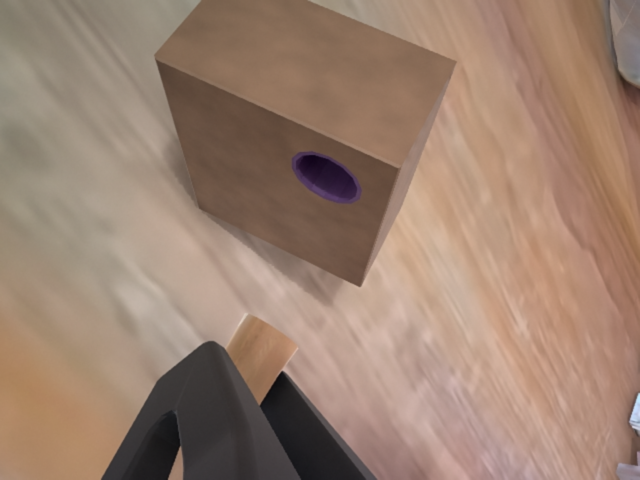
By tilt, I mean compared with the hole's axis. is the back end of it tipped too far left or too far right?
left
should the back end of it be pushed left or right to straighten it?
right
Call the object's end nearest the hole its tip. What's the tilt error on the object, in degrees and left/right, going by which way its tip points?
3.4° right
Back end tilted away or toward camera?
away
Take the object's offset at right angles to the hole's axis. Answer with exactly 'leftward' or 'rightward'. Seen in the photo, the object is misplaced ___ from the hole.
rightward
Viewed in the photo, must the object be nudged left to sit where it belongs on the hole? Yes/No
Yes
